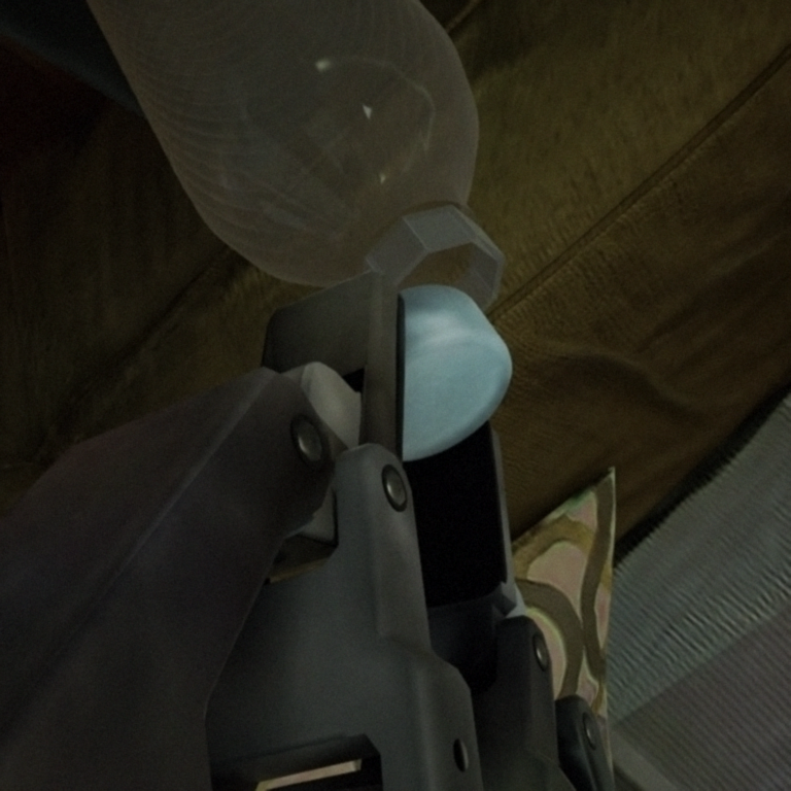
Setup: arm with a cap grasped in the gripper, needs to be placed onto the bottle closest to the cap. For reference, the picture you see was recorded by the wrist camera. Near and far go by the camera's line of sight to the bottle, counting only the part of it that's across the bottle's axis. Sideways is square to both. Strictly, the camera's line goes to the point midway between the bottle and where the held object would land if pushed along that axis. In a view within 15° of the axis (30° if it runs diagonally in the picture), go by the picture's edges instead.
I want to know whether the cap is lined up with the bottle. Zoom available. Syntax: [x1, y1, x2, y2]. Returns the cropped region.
[270, 180, 600, 510]
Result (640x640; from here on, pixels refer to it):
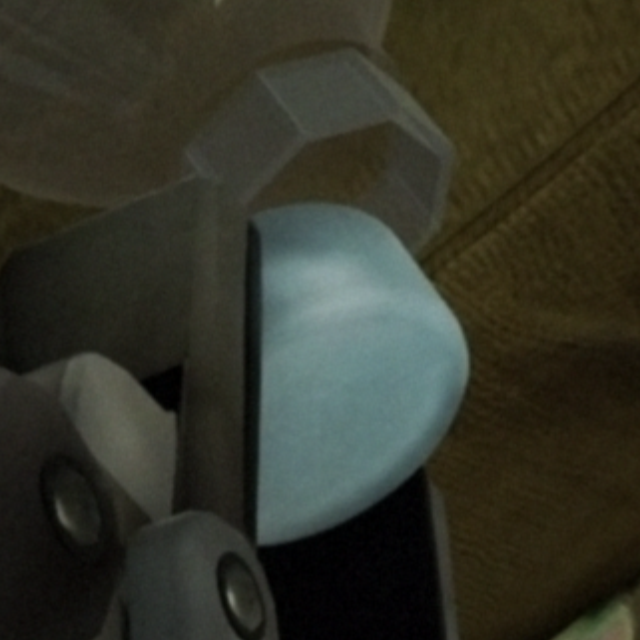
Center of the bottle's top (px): [338, 221]
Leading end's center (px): [258, 334]
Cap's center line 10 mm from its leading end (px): [306, 411]
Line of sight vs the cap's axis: 51°
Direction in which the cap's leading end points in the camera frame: [-0.41, -0.69, 0.60]
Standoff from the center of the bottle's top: 4.1 mm
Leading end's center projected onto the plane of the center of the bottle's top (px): [239, 305]
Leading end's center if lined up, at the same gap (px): [359, 250]
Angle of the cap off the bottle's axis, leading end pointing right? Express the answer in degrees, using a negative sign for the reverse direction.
+1
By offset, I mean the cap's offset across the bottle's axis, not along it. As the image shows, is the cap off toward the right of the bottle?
No
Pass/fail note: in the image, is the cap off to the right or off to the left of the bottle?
Off to the left
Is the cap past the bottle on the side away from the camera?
Yes
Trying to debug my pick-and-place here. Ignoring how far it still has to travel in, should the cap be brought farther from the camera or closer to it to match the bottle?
Closer
